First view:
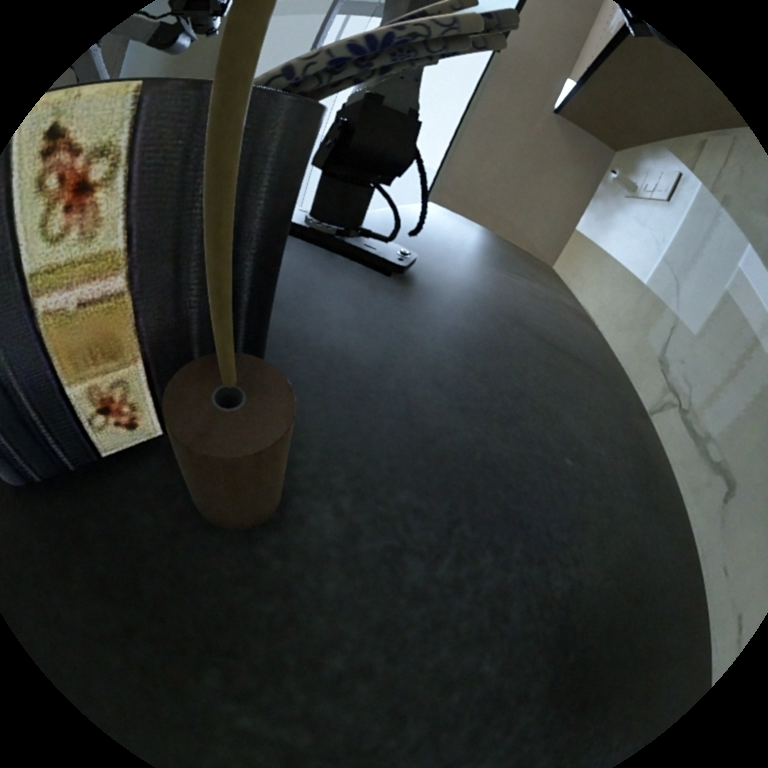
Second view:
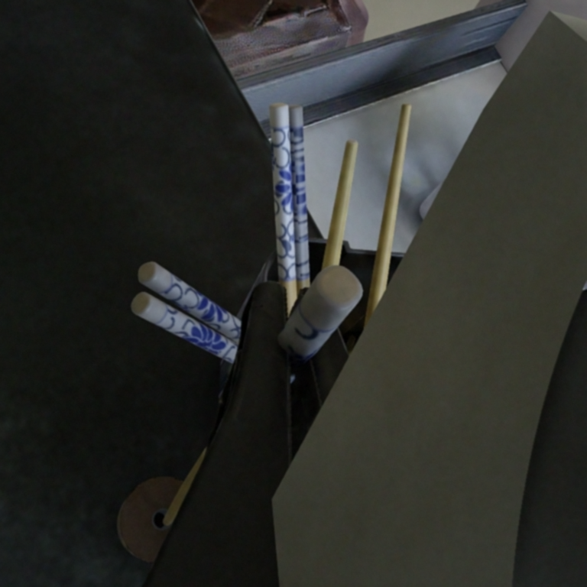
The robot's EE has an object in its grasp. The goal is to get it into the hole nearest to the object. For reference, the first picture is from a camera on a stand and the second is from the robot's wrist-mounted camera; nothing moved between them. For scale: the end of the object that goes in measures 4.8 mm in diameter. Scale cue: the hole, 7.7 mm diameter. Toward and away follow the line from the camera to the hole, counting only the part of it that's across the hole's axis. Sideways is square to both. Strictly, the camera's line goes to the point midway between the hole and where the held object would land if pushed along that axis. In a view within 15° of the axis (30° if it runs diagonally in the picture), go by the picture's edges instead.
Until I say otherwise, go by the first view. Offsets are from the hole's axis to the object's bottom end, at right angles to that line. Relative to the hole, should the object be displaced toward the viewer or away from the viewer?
Toward the viewer
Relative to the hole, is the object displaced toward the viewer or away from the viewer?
Away from the viewer
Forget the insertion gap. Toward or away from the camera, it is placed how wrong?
Too far away from the camera
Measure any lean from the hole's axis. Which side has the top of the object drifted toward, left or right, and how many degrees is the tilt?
Left, 6°
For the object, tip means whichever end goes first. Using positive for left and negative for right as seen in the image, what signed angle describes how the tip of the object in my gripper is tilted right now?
-6°
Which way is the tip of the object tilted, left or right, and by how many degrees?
Right, 6 degrees
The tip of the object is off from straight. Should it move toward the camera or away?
toward
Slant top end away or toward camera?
away
